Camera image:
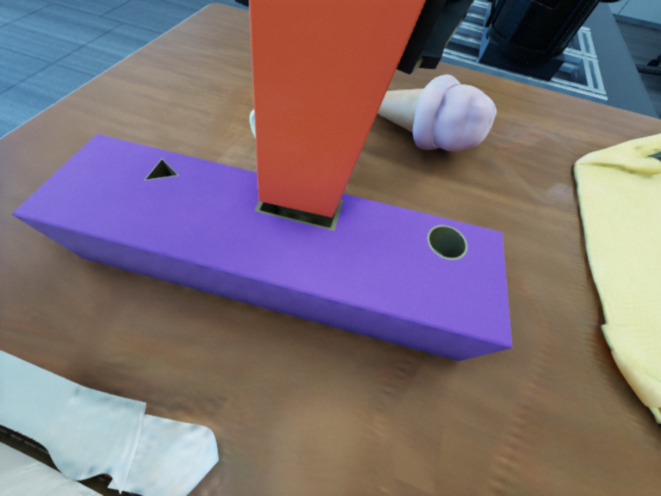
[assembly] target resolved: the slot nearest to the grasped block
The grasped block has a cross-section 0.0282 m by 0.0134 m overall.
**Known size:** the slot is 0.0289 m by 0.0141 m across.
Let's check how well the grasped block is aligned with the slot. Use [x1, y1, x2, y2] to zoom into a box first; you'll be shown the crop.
[80, 0, 450, 370]
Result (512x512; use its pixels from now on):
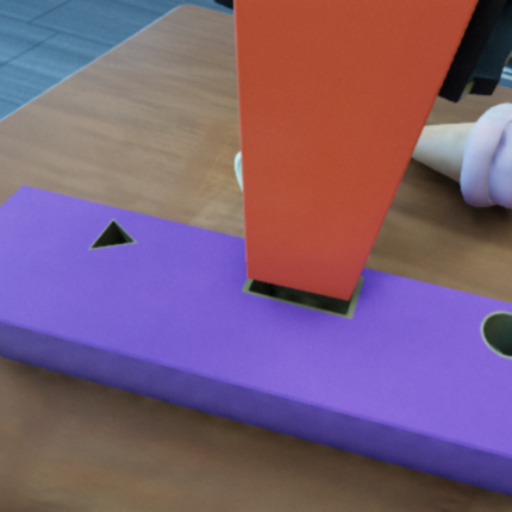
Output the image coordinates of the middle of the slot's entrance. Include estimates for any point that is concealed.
(304, 283)
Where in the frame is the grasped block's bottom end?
(303, 270)
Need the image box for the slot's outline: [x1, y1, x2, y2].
[247, 254, 358, 315]
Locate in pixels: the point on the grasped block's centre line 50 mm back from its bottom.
(337, 86)
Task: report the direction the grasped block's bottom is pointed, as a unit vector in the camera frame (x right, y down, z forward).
[-0.21, 0.41, 0.89]
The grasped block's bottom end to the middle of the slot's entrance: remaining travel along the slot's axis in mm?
5.4 mm
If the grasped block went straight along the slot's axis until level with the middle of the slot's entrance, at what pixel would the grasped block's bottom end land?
(303, 282)
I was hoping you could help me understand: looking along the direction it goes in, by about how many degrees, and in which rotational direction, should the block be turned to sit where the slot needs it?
7.5° clockwise
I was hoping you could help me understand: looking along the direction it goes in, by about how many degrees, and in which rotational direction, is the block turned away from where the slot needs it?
7.5° counterclockwise
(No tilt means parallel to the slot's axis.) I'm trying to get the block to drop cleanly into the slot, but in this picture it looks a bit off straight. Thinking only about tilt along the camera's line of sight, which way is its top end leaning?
Toward the camera
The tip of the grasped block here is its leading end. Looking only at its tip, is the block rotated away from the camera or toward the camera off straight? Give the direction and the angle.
Away from the camera, 5.2°
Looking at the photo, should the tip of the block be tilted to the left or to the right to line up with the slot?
To the right.
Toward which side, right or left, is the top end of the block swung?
right
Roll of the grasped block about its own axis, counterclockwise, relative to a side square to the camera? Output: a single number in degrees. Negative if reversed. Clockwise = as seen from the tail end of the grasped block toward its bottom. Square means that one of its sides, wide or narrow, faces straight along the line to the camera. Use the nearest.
-1.4
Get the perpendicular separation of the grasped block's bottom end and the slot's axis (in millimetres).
0.5 mm
